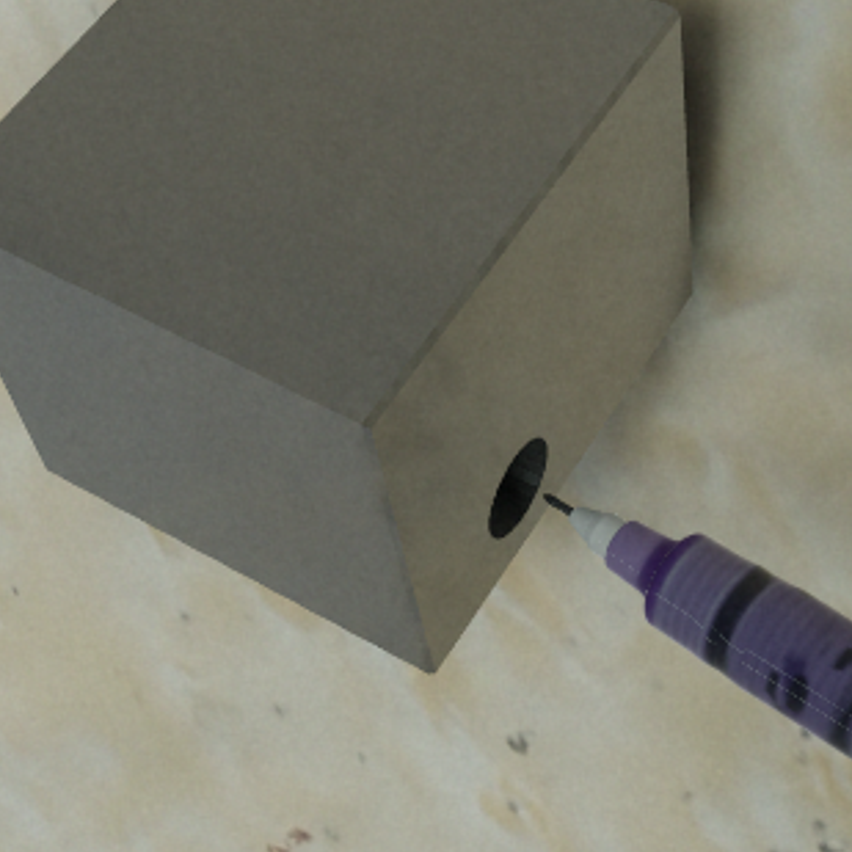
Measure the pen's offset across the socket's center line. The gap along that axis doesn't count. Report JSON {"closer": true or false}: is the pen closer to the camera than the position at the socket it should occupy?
{"closer": true}
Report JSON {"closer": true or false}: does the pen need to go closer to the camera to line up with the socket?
{"closer": false}
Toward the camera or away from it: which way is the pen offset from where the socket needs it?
Toward
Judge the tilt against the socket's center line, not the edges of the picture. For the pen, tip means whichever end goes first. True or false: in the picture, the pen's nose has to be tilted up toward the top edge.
False
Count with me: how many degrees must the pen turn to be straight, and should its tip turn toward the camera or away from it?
6 degrees, toward the camera.
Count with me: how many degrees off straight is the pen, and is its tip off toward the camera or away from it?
6 degrees, away from the camera.
